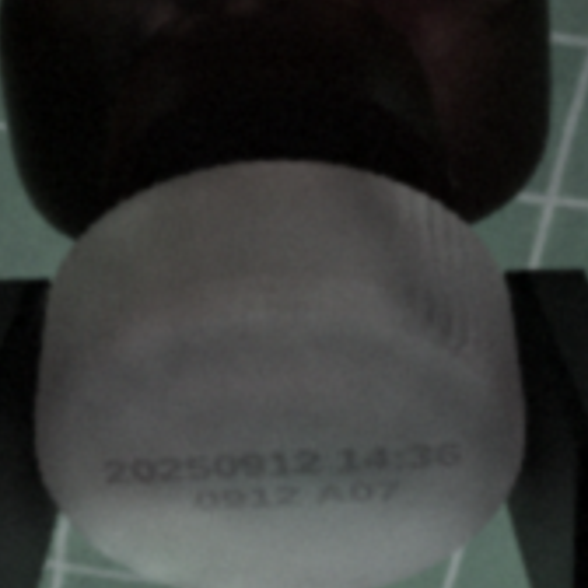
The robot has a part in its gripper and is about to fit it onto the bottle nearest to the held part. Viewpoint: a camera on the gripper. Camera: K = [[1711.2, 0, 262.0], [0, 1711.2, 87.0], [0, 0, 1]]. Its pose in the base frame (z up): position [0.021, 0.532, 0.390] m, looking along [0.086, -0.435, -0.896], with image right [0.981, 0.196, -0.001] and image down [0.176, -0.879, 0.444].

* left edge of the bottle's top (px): x=92, y=247

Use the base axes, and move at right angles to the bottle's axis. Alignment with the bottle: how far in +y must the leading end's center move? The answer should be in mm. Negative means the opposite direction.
2.8
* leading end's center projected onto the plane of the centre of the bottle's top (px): x=277, y=271
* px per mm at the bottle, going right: 10.7

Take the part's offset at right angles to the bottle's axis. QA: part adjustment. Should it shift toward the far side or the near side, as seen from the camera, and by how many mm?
Near side, 2.9 mm

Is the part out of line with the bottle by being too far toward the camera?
No
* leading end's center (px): x=278, y=327
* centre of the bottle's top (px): x=277, y=244

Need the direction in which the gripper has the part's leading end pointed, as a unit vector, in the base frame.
[-0.05, 0.24, -0.97]

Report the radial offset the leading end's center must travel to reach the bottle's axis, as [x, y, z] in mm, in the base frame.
[-0.5, 2.8, 0.0]

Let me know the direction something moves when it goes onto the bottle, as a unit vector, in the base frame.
[0.00, 0.00, -1.00]
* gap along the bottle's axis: 9.3 mm
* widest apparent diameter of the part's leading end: 464 px
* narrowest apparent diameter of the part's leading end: 312 px

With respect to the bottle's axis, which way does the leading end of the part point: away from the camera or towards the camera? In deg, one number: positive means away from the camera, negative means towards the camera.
-14

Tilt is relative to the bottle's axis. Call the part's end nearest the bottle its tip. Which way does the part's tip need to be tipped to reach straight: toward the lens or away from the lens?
Away from the lens, by 14°.
